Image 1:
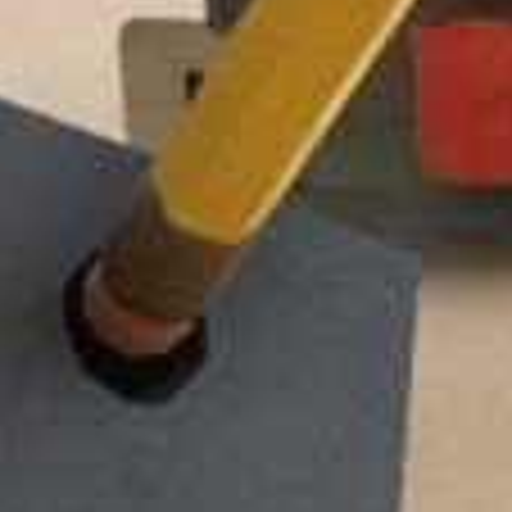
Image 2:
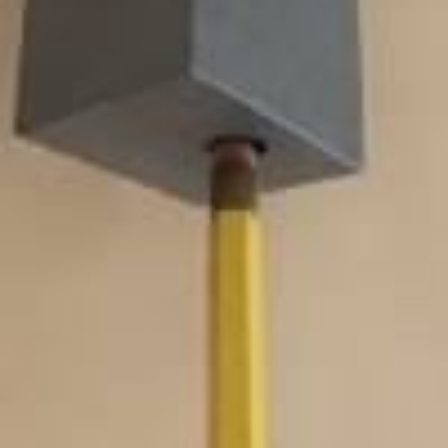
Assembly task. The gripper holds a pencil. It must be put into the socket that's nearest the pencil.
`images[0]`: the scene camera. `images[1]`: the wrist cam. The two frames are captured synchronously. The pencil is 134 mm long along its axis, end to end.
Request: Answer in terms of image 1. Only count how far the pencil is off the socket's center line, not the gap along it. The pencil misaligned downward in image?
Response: No
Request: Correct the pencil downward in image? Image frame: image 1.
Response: Yes
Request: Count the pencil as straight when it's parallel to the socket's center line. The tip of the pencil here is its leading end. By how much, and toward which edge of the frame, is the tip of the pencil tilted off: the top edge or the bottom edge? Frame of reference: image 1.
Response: 17° toward the bottom edge
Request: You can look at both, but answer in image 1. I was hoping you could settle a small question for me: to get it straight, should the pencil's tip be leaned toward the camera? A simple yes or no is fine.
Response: Yes
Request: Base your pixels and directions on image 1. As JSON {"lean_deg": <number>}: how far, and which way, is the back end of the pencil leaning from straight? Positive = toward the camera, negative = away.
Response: {"lean_deg": 4}
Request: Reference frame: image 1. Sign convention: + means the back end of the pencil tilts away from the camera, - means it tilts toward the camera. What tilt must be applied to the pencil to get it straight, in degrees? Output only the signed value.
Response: +4
